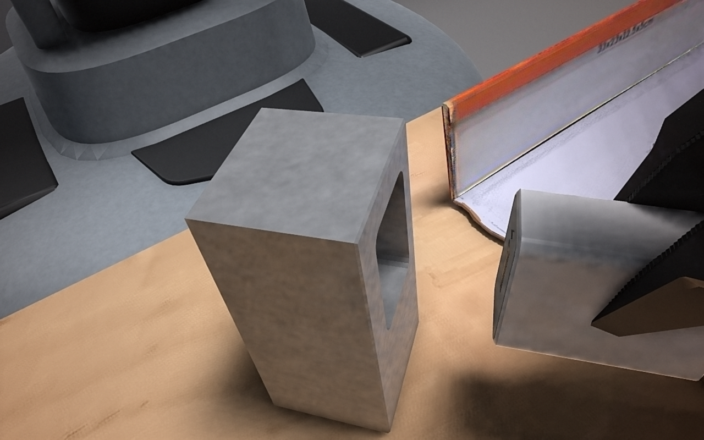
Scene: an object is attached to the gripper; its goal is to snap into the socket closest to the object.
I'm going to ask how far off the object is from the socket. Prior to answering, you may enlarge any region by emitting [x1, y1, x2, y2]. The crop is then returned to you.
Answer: [300, 40, 660, 400]
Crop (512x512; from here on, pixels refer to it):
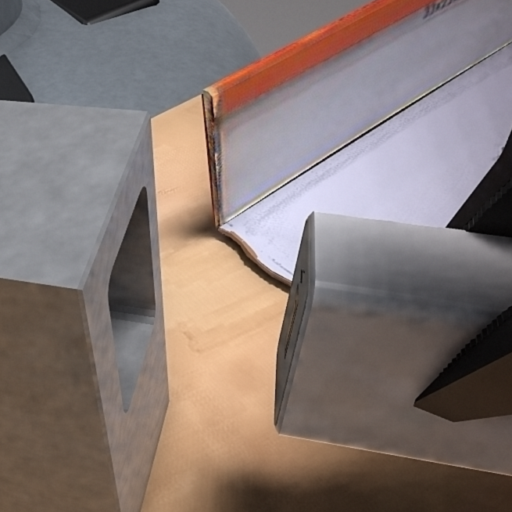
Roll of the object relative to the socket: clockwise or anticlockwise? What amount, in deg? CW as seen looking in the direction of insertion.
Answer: Clockwise, 8 degrees
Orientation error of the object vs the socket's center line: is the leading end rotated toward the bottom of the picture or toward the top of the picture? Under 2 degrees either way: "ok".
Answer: ok
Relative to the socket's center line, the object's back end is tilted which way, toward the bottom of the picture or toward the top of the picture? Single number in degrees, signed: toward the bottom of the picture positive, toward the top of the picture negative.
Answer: 0
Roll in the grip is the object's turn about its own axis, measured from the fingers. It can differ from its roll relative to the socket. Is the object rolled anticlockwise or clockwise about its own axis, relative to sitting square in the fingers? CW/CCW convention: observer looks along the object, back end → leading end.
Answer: Clockwise
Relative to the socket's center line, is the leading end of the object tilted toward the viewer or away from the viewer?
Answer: Toward
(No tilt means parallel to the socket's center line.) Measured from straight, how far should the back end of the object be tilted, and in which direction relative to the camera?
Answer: 7°, toward the camera
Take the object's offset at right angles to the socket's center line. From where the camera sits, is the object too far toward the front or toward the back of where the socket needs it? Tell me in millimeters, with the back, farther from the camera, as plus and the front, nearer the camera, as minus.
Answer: +3 mm
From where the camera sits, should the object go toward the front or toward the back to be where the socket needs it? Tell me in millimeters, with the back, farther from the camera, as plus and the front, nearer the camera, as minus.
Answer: -3 mm
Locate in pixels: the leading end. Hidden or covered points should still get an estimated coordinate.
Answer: (289, 323)
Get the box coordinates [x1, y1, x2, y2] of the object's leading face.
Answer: [271, 201, 308, 442]
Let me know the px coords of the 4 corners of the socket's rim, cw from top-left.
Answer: (145, 176), (156, 316), (125, 421), (105, 285)
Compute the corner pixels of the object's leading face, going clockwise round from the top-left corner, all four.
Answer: (308, 201), (308, 289), (271, 442), (275, 349)
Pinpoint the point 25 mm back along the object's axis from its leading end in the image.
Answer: (443, 347)
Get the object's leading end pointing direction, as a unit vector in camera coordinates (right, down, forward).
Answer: [-0.97, -0.14, 0.18]
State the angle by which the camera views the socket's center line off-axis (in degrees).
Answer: 78 degrees
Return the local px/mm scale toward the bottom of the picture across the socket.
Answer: 5.6
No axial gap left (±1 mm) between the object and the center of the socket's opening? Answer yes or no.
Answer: No
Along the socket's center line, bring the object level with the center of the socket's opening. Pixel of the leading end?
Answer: (139, 301)
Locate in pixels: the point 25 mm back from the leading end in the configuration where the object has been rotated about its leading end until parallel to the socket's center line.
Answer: (448, 347)
